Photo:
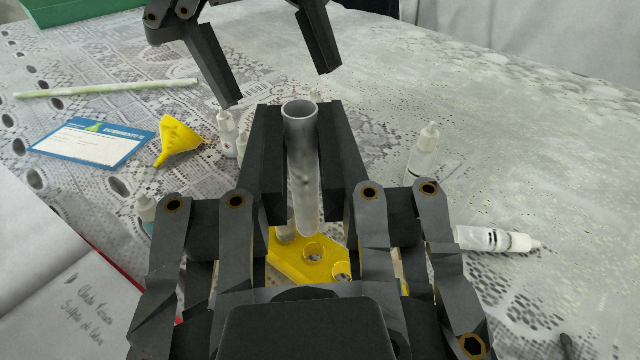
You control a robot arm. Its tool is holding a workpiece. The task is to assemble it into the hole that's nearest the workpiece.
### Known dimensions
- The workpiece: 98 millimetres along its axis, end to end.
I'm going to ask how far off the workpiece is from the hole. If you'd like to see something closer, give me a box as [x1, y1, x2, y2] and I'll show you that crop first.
[260, 150, 380, 270]
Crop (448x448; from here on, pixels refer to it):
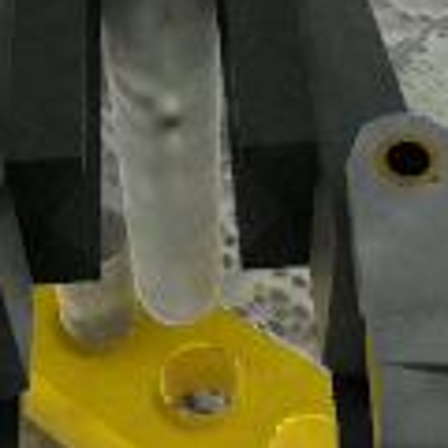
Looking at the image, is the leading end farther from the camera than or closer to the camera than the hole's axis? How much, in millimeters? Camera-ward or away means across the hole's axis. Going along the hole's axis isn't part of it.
0 mm
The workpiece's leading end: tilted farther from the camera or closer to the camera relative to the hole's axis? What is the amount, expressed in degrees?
farther, 1 deg
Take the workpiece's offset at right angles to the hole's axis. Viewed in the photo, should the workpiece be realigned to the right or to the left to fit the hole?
Right
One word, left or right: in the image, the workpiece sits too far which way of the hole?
left
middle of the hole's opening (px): [201, 378]
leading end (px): [179, 298]
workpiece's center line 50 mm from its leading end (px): [166, 113]
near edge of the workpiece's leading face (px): [181, 329]
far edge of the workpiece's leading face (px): [178, 269]
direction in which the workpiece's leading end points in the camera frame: [0.01, 0.69, 0.73]
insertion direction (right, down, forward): [0.01, 0.70, 0.72]
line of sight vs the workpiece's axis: 34 deg
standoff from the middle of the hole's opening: 28 mm
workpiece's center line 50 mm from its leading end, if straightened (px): [166, 109]
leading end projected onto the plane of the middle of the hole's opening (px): [185, 379]
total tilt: 1 deg
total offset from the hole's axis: 3 mm
